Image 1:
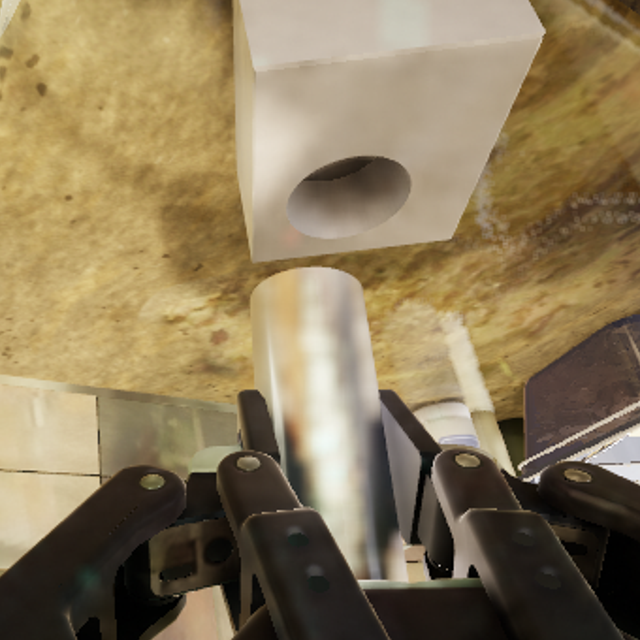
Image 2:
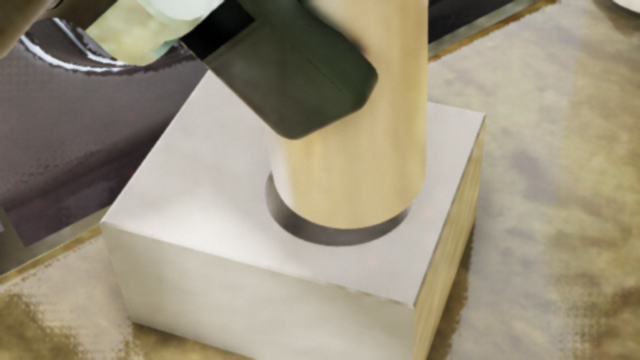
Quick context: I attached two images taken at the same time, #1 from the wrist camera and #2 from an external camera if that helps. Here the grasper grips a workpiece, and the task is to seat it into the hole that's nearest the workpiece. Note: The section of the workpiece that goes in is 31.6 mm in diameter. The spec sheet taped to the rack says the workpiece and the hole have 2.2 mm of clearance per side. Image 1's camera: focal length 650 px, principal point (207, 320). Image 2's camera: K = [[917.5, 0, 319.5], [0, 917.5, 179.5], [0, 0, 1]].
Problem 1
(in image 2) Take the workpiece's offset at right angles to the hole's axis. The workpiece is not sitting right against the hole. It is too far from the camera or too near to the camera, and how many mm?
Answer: Too near to the camera, by 18.2 mm.
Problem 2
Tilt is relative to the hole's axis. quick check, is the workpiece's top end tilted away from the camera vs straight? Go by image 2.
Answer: no
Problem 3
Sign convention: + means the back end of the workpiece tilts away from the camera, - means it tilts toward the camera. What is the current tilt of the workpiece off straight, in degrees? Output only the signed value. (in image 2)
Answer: -4.8
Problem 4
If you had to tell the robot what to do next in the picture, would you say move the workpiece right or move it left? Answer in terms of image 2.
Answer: I'd say move it left.
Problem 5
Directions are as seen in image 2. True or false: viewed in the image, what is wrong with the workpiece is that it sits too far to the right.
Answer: True
